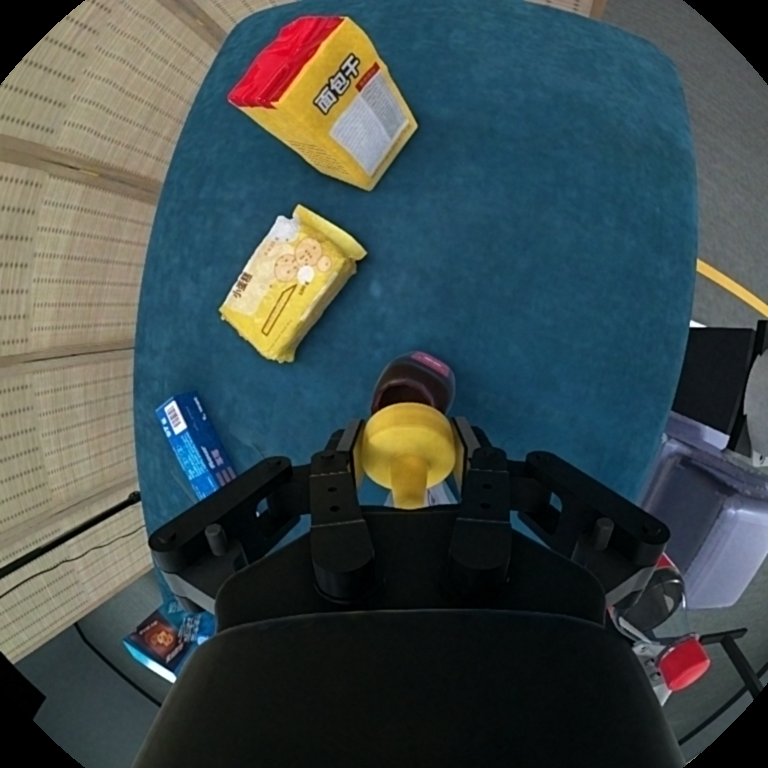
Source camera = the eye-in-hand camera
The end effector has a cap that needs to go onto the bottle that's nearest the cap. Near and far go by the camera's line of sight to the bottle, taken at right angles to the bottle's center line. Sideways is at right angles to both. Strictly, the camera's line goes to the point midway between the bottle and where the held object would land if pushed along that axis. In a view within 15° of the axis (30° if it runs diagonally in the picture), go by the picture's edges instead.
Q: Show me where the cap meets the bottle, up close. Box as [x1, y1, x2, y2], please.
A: [340, 330, 530, 520]
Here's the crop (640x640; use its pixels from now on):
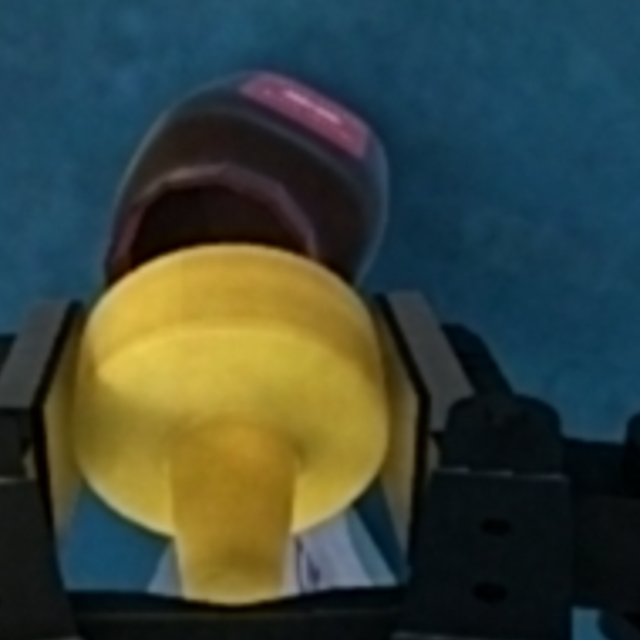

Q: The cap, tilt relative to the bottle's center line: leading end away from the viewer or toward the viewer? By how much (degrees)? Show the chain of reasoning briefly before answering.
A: Leading end at [229, 362]
30 mm back along its center line: [233, 532]
If it were straight, that would be at [192, 443]
The difference has a component of 70.2 px away from the viewer
At about 7.81 px/mm, that's 70.2 / 7.81 = 9.0 mm
Its back end leans asin(9.0 / 30) = 17° that way, so its leading end points toward the viewer
Final answer: Toward, 17 degrees

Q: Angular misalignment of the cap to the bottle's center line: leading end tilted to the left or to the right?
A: Left

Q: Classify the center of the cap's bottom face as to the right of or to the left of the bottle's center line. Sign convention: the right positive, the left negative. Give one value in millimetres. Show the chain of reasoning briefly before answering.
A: Leading end at [229, 362], bottle at [207, 280]
Gap along the axis ≈ 31.4 mm
Pushed straight on, it lands at [255, 304]
Its miss has a component of 54.2 px to the right
Scale that way ≈ 6.08 px/mm
Offset = 54.2 / 6.08 = 8.9 mm
Final answer: 8.9
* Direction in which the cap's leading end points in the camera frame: [0.04, -0.55, 0.84]
